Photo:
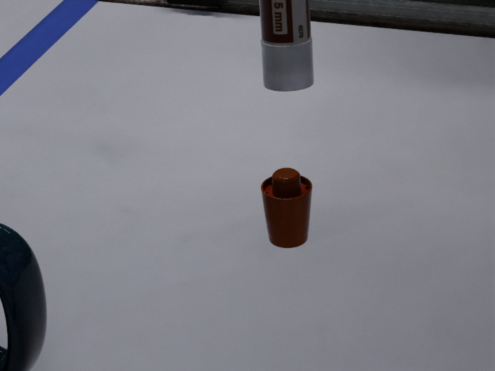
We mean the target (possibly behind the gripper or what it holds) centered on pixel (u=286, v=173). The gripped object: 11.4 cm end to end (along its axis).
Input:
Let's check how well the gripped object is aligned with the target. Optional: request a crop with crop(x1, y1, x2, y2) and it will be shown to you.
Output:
crop(140, 10, 380, 250)
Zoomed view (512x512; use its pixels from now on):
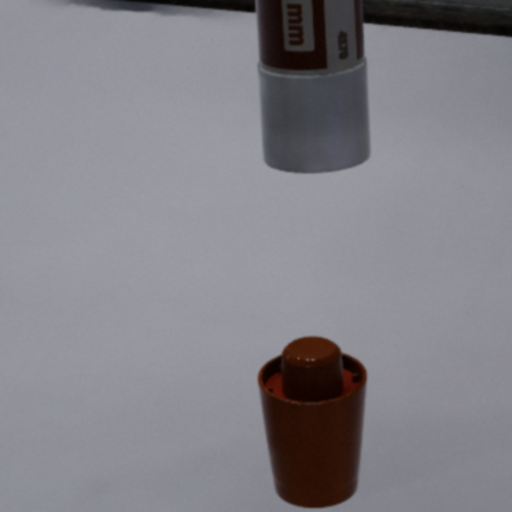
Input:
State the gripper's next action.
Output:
Swing the gripped object's top 9° to the near side, pivoting on its bottom. Shift the gripped object 0.0021 m left. Then push it straight on.
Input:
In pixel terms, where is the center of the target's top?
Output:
(311, 347)
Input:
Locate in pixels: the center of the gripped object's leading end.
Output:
(317, 157)
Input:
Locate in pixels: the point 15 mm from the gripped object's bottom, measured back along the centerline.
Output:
(312, 70)
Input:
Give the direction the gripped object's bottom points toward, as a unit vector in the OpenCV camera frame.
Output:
[0.06, 0.93, 0.36]
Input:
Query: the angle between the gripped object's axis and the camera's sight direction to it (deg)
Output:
72°
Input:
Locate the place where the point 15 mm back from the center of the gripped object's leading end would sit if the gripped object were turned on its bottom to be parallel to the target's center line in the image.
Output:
(314, 75)
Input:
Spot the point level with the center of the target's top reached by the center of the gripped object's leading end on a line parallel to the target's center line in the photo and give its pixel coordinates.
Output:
(323, 346)
